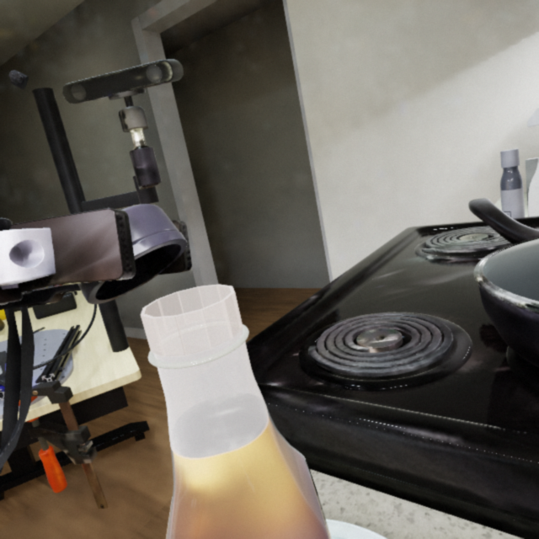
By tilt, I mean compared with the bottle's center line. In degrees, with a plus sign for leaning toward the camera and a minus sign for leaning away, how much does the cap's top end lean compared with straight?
-24°

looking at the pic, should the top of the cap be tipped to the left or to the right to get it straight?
right

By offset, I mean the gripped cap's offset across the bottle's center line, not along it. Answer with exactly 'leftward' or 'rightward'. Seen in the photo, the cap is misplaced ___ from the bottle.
leftward

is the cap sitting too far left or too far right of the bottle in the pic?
too far left

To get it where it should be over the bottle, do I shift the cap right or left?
right
